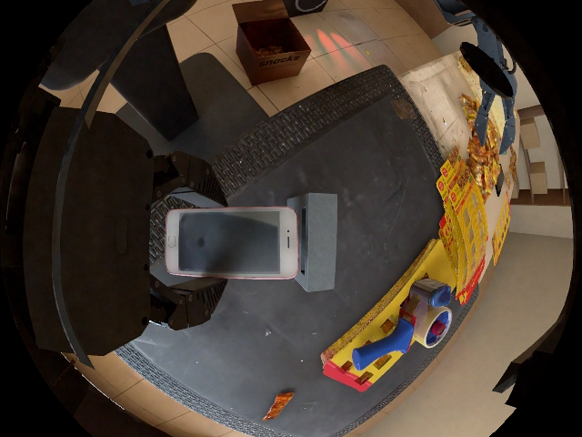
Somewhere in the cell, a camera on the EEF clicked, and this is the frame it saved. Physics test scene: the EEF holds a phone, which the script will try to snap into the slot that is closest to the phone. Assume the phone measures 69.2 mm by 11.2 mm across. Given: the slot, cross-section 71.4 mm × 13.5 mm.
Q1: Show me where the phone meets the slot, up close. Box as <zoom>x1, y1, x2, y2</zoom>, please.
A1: <zoom>90, 80, 350, 340</zoom>
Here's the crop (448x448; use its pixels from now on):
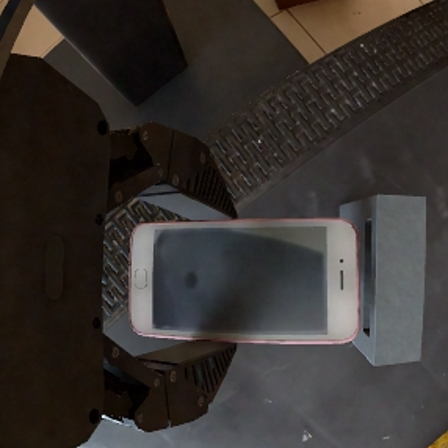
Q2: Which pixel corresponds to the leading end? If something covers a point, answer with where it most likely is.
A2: [359, 280]
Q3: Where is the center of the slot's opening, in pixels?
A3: [367, 278]
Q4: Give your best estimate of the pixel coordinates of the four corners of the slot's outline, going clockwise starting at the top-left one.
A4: [365, 219], [372, 219], [369, 338], [363, 332]
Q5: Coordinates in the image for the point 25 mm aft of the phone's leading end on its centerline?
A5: [314, 280]
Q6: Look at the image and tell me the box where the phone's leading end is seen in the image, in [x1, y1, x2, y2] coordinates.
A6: [357, 227, 361, 333]
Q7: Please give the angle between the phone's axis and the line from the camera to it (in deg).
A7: 85
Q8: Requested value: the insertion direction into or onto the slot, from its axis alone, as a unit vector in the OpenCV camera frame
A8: [0.97, 0.01, 0.25]
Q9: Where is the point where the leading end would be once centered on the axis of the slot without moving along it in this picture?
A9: [352, 278]
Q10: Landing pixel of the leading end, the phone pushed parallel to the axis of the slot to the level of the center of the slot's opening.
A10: [375, 279]
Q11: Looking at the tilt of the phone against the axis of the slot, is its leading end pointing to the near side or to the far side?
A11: Near side
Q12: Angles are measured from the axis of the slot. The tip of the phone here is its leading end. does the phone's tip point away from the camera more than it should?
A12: no
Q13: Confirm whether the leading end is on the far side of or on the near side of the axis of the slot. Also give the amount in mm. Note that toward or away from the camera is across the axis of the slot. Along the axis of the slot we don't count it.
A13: Hard to tell from this view: somewhere between 22 mm to the near side and 8 mm to the near side. I'd look again from closer, or from another side.
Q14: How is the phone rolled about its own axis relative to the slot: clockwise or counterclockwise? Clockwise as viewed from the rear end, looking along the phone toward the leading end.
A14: Counterclockwise
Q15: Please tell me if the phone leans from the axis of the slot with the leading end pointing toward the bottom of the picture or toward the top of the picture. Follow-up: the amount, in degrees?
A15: 0°
